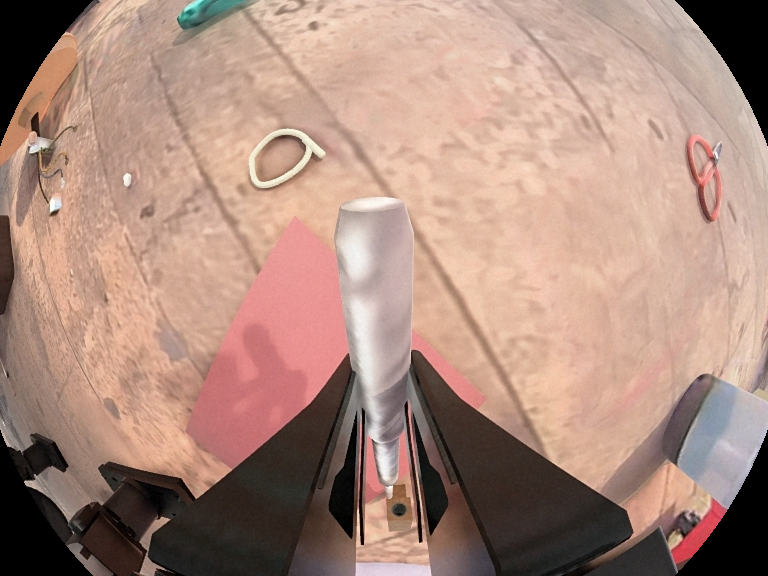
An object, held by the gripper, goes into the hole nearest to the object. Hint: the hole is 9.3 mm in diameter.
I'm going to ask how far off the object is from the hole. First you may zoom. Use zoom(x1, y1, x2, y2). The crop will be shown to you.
zoom(340, 450, 440, 550)
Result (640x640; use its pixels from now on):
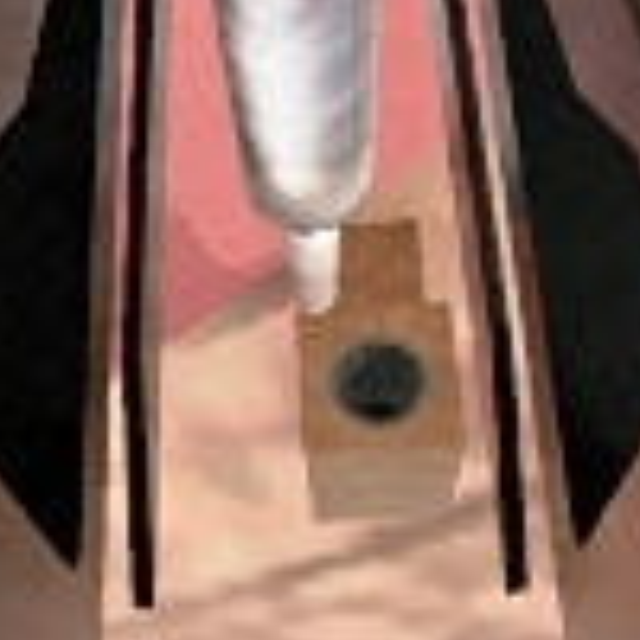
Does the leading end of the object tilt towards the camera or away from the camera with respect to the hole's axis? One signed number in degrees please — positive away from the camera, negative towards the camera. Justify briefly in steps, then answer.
If it were straight, the object would be seen about 17° from end-on
It's seen about 18° from end-on
Its tail end leans 18 - 17 = 1° away from the camera, so its leading end points towards the camera
Answer: -1
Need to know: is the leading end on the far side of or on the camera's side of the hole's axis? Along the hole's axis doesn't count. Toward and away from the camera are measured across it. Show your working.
Leading end at (315, 294), hole at (378, 381)
Gap along the axis ≈ 11.1 mm
Pushed straight in, it lands at (317, 322)
Its miss has a component of 59.9 px away from the camera
Scale that way ≈ 8.38 px/mm
Offset = 59.9 / 8.38 = 7.1 mm
Answer: far side
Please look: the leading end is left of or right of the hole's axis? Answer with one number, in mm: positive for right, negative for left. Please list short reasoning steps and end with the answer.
Leading end at (315, 294), hole at (378, 381)
Gap along the axis ≈ 11.1 mm
Pushed straight in, it lands at (317, 322)
Its miss has a component of 60.2 px left
Scale that way ≈ 9.61 px/mm
Offset = 60.2 / 9.61 = 6.3 mm
Answer: -6.3
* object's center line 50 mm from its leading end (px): (303, 113)
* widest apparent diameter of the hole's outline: 90 px
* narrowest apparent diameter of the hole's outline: 77 px
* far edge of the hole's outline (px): (377, 342)
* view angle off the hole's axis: 14 degrees
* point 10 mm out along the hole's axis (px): (379, 358)
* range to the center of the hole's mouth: 20.7 cm
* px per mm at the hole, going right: 9.7
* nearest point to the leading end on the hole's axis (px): (379, 355)
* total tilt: 0 degrees
